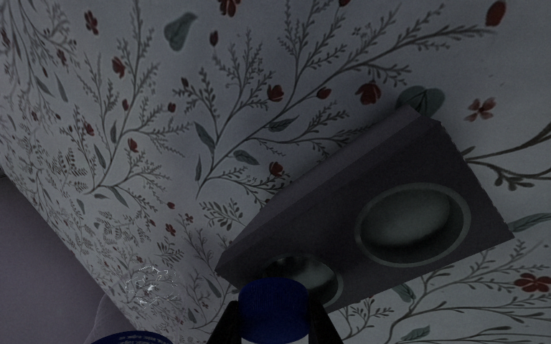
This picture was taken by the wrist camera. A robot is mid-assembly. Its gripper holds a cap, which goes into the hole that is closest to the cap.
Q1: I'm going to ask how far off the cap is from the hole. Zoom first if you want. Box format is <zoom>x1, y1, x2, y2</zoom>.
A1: <zoom>150, 144, 350, 344</zoom>
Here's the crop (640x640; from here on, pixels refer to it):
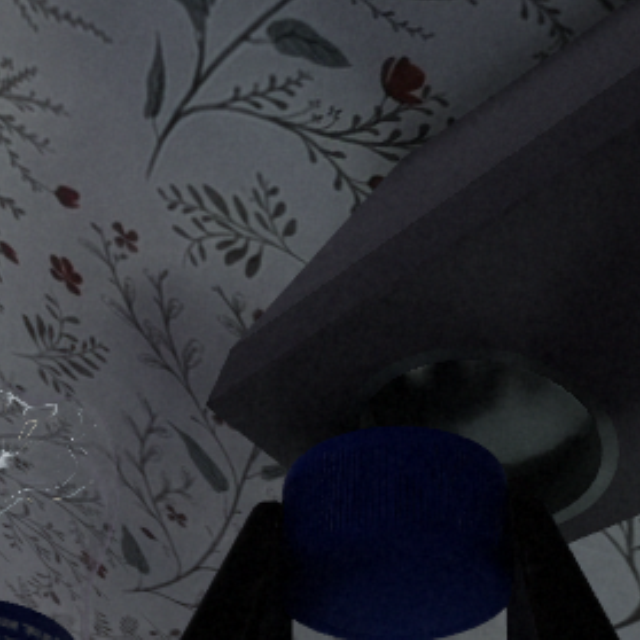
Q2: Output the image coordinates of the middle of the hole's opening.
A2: (477, 449)
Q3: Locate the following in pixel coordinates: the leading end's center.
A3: (395, 489)
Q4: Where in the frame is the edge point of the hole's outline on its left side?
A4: (358, 434)
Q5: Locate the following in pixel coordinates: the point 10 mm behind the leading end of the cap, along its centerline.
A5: (396, 574)
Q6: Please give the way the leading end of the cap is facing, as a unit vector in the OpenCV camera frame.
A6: [-0.03, -0.53, 0.85]
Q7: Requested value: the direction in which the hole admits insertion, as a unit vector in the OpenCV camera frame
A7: [0.11, -0.42, 0.90]
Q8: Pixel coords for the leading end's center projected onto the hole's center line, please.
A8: (477, 497)
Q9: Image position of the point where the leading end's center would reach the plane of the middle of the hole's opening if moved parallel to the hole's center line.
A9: (401, 442)
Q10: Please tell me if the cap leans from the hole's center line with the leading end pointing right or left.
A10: left
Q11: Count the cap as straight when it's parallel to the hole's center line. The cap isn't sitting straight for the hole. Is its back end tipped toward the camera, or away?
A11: Away
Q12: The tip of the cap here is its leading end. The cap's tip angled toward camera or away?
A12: toward
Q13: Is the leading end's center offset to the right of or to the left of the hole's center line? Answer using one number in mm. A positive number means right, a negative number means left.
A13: -11.0
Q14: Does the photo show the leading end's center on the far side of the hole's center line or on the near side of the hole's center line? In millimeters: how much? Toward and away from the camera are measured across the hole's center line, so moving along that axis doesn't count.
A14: 0.5 mm to the far side
